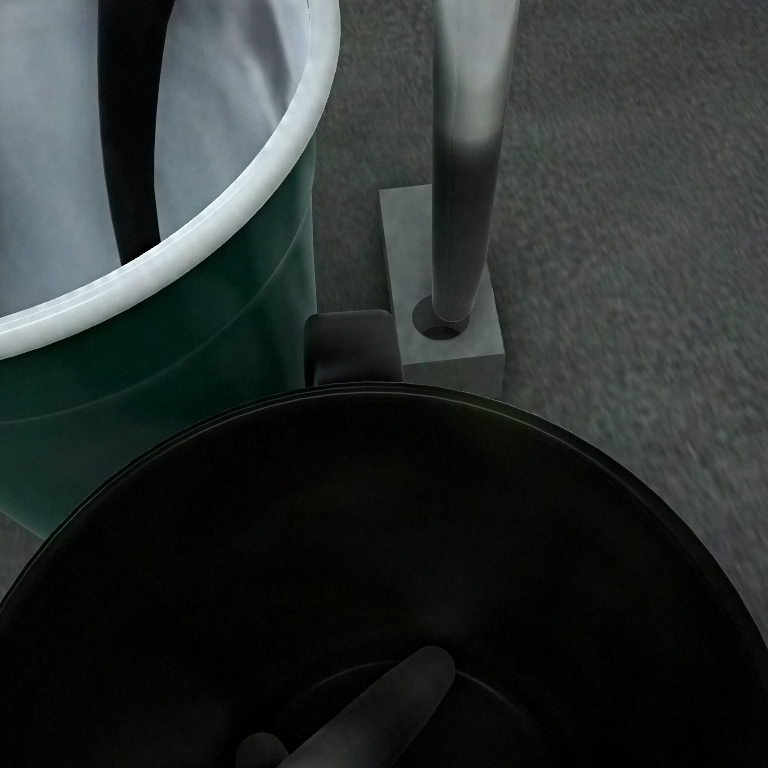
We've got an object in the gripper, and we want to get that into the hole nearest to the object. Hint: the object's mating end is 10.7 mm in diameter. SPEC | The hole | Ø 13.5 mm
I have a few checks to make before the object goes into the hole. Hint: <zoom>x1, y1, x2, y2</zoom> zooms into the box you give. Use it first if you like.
<zoom>340, 200, 520, 380</zoom>
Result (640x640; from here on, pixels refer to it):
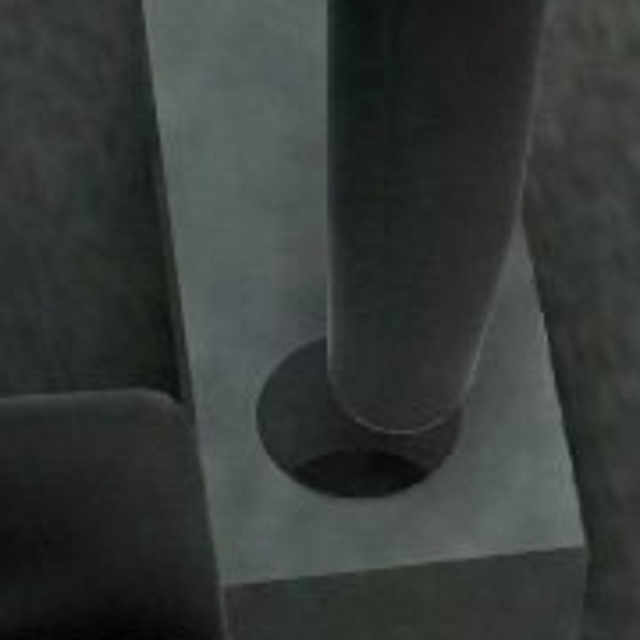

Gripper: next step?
Swing the object's top 2.8° to the left and 5.9° further from the camera, pivoting on its bottom. Shift the object 2.5 mm to the left. Then guide it straight in.

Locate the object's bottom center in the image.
[398, 380]

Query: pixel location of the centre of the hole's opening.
[359, 414]

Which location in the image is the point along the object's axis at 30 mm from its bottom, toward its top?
[431, 125]

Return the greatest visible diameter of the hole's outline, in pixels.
206 px

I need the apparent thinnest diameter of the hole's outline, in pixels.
165 px

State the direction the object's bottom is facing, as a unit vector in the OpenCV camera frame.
[0.01, 0.41, 0.91]

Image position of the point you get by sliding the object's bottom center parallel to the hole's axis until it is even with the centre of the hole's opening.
[397, 403]

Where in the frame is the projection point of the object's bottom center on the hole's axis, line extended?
[359, 392]
